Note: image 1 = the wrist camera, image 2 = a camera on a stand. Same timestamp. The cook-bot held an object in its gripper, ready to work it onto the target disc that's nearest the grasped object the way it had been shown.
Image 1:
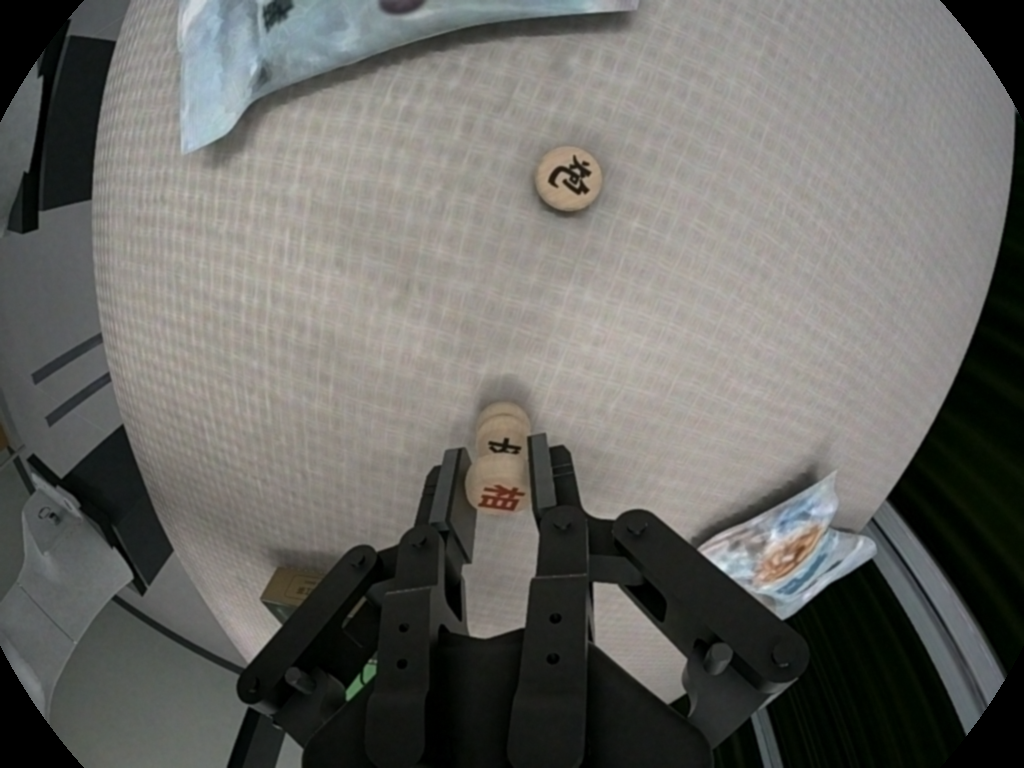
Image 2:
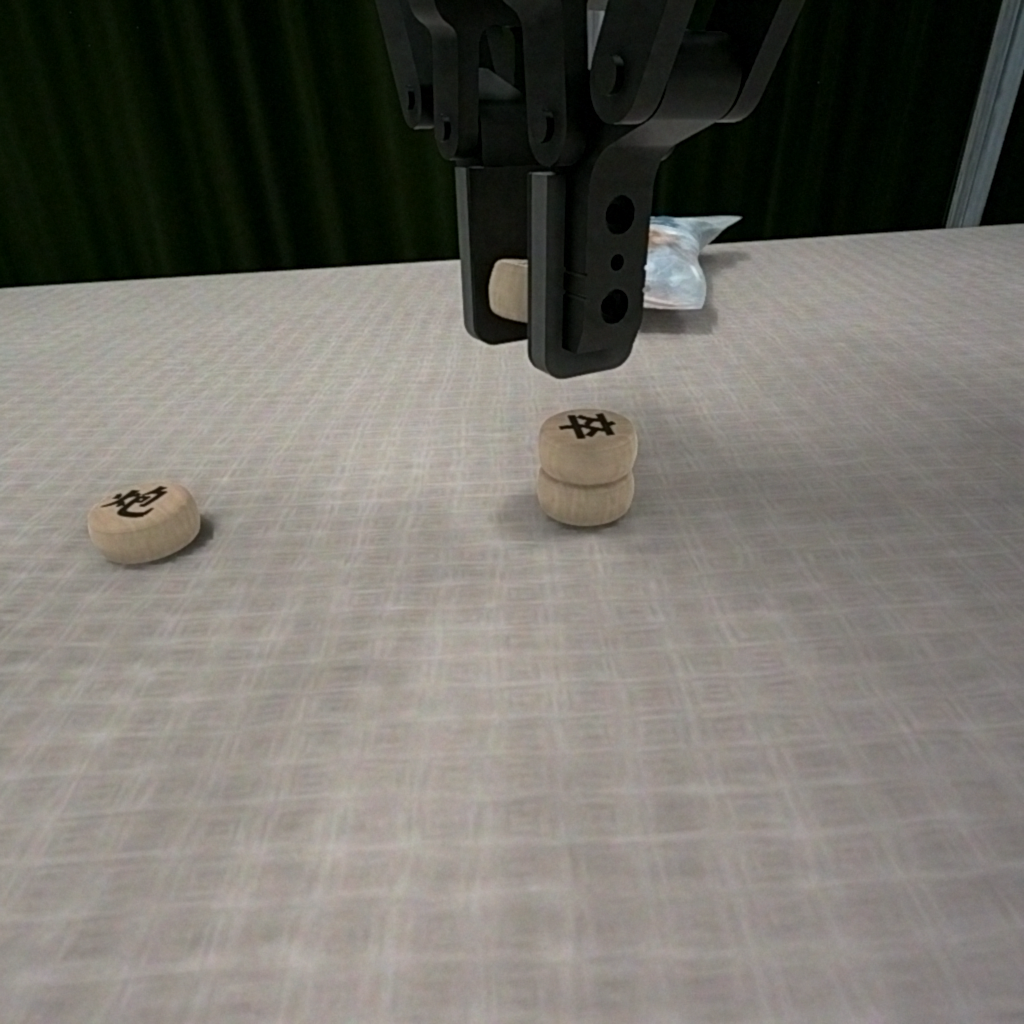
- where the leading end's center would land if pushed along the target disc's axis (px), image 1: [504, 429]
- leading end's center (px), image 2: [542, 317]
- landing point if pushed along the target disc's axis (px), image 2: [545, 432]
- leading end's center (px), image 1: [500, 472]
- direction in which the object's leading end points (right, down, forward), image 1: [-0.04, -0.62, 0.79]
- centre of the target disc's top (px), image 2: [587, 425]
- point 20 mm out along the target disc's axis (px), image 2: [588, 345]
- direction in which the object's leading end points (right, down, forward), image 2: [-0.12, 0.91, 0.40]
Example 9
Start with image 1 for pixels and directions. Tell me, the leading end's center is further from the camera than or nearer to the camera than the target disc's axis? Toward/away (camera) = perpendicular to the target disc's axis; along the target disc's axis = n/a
nearer
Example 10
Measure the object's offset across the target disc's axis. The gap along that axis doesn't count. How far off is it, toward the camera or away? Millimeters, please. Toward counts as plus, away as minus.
+11 mm
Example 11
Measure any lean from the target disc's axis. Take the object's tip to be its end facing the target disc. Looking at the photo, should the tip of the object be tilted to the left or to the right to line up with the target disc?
To the right.
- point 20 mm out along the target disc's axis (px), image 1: [501, 481]
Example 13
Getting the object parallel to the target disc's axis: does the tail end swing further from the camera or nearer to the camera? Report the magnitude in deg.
nearer, 11 deg
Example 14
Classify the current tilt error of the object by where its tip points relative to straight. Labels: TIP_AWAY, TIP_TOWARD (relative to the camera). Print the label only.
TIP_TOWARD
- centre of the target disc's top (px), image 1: [503, 450]
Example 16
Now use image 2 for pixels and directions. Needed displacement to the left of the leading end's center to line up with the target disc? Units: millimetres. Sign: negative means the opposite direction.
-10
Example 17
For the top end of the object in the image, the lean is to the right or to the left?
right
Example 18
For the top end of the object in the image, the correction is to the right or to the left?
left
